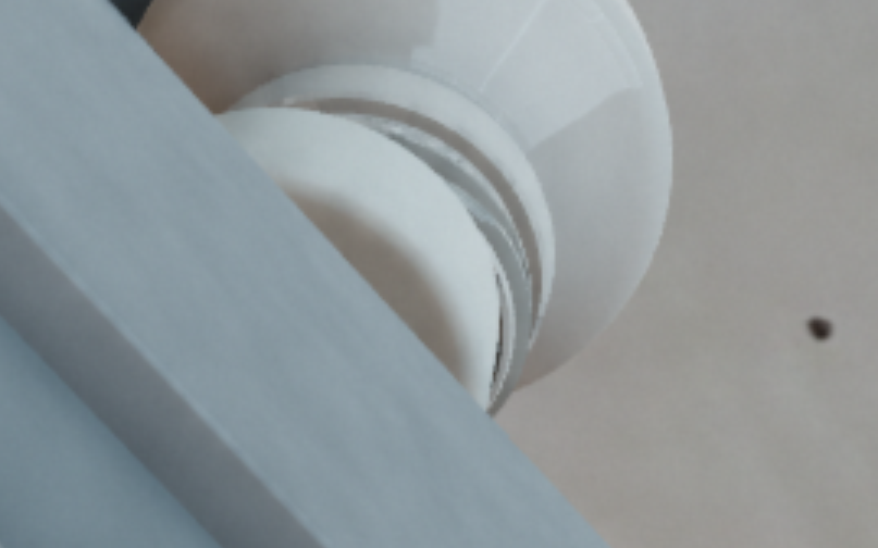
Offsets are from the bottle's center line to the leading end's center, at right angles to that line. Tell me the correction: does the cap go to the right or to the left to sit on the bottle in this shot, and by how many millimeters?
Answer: To the right, 4.9 millimeters
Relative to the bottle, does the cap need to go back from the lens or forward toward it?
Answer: Back from the lens, 2.7 mm.
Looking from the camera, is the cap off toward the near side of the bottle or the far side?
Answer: Near side
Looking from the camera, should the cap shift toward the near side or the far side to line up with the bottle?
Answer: Far side
